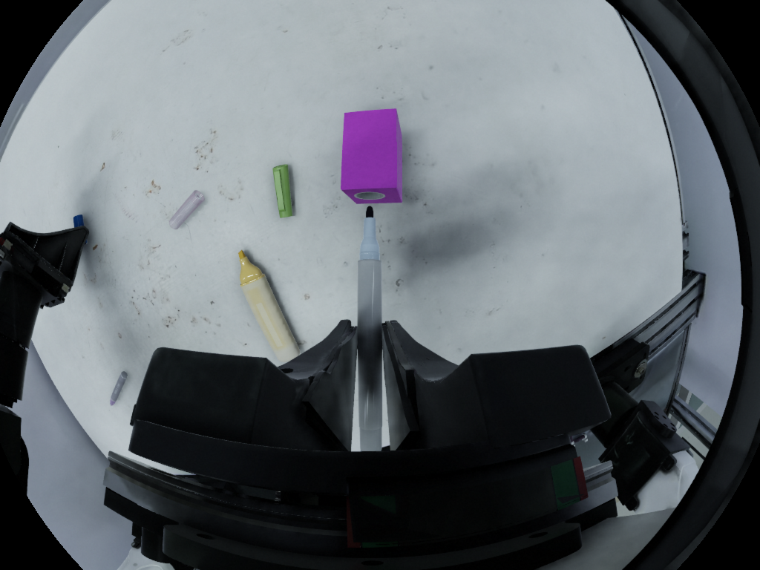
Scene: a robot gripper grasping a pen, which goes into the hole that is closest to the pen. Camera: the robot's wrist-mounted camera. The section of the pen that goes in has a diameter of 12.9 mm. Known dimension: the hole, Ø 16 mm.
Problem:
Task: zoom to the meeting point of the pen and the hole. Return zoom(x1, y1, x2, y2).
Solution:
zoom(280, 120, 440, 280)
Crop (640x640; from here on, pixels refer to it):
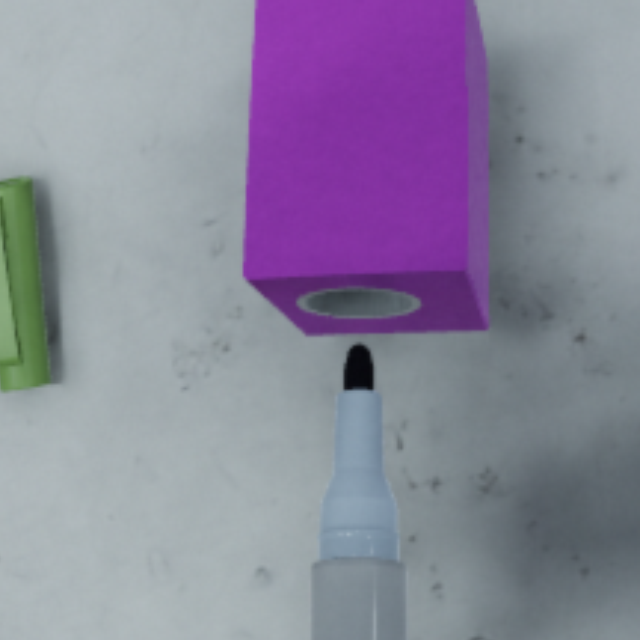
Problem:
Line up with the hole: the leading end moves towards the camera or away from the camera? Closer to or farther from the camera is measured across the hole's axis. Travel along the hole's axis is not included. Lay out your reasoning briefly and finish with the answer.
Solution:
Leading end at (359, 344), hole at (359, 303)
Gap along the axis ≈ 8.6 mm
Pushed straight in, it lands at (360, 284)
Its miss has a component of 18.8 px towards the camera
Scale that way ≈ 1.75 px/mm
Offset = 18.8 / 1.75 = 10.7 mm
Final answer: away
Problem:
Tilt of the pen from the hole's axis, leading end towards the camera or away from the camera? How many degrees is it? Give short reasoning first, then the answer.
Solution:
If it were straight, the pen would be seen about 78° from end-on
It's seen about 70° from end-on
Its rear end leans 78 - 70 = 8° towards the camera, so its leading end points away from the camera
Final answer: away, 8 deg
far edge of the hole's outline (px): (358, 316)
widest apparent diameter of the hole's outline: 107 px
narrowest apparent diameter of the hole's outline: 26 px
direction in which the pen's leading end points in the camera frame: [0.00, -1.00, 0.07]
